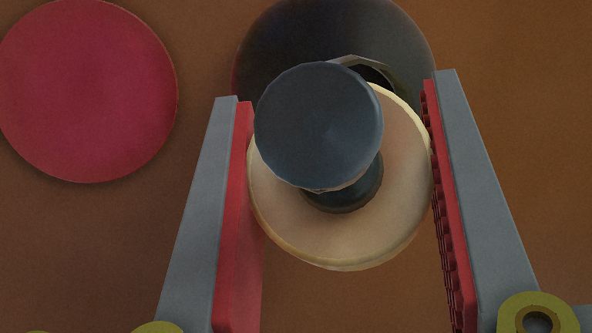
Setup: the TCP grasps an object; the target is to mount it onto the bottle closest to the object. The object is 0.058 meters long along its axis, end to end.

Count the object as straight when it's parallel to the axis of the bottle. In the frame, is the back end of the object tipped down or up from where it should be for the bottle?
up
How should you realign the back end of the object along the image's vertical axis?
Tilt it down
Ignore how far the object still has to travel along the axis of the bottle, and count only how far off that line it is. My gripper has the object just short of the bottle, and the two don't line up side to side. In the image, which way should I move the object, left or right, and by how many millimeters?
Right, 7.4 mm
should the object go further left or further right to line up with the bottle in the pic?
further right
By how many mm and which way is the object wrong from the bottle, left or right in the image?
7.4 mm left
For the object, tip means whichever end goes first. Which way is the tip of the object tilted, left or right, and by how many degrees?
Right, 11 degrees
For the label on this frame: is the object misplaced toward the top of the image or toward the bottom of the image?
Bottom
